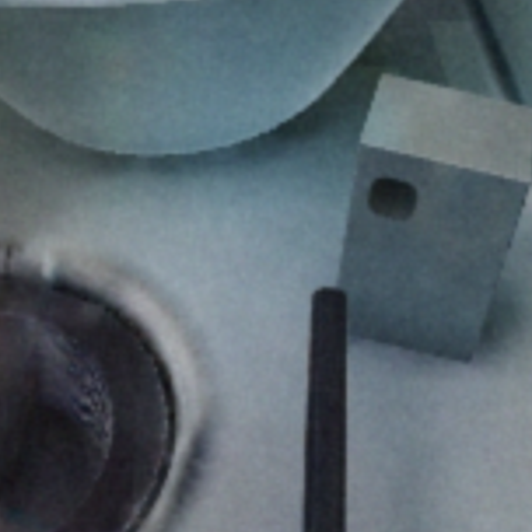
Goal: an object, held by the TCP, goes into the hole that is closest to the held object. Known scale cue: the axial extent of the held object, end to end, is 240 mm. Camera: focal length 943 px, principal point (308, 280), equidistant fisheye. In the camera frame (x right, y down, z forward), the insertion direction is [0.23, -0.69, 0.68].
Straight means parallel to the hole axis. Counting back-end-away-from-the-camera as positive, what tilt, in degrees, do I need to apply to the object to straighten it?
-6 degrees
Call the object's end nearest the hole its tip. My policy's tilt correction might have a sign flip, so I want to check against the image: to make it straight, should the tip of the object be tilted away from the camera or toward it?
The tip should be tilted away from the camera.
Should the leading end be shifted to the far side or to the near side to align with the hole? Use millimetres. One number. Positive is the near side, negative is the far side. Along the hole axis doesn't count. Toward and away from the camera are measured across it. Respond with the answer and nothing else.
+5
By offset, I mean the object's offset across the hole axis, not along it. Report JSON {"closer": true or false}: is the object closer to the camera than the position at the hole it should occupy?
{"closer": false}
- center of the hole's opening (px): (392, 199)
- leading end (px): (328, 296)
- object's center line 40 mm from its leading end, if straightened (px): (276, 463)
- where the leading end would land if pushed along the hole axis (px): (356, 207)
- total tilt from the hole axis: 14 deg
